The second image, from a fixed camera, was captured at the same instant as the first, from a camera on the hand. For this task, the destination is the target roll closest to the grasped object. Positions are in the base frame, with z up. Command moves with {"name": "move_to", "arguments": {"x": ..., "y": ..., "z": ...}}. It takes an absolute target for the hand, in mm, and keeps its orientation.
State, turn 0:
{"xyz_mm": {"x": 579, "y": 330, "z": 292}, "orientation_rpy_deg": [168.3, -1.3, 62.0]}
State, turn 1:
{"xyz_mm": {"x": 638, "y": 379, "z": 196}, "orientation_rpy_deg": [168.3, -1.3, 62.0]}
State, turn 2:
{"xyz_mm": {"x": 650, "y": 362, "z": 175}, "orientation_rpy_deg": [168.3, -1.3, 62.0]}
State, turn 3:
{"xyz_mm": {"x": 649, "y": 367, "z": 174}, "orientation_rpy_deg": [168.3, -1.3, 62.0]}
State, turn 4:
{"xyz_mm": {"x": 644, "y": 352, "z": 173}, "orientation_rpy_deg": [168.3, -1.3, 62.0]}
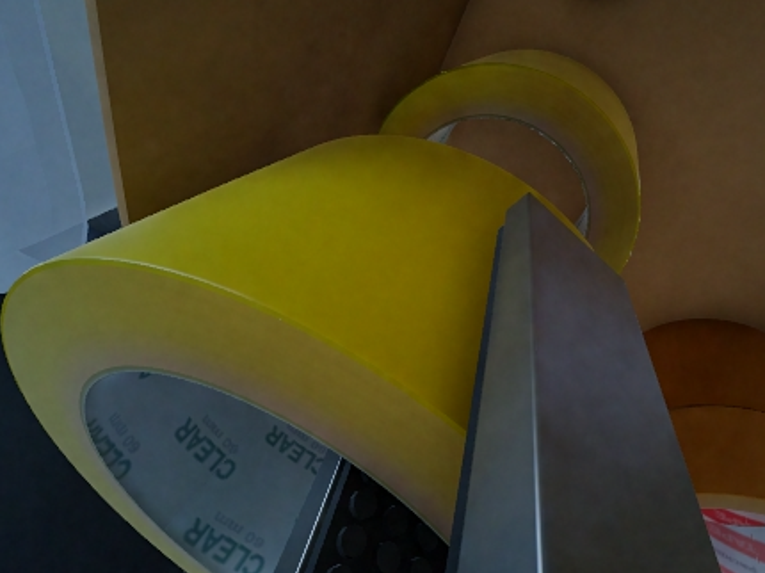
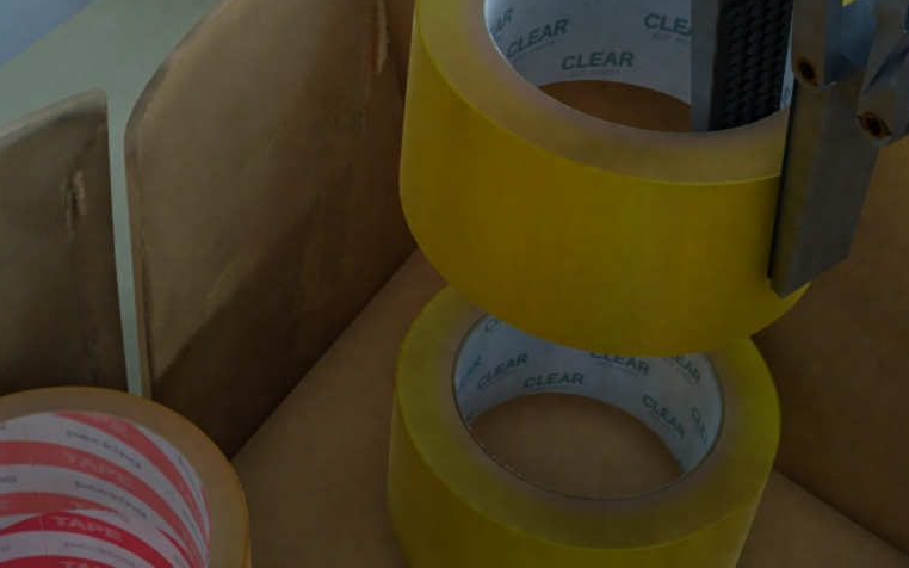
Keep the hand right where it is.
{"name": "move_to", "arguments": {"x": 644, "y": 352, "z": 173}}
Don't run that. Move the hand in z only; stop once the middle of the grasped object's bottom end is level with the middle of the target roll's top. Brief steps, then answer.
Now at {"x": 644, "y": 352, "z": 173}
Move by {"x": 0, "y": 0, "z": -80}
x: 644 + 0 = 644
y: 352 + 0 = 352
z: 173 - 80 = 93
Answer: {"name": "move_to", "arguments": {"x": 644, "y": 352, "z": 93}}
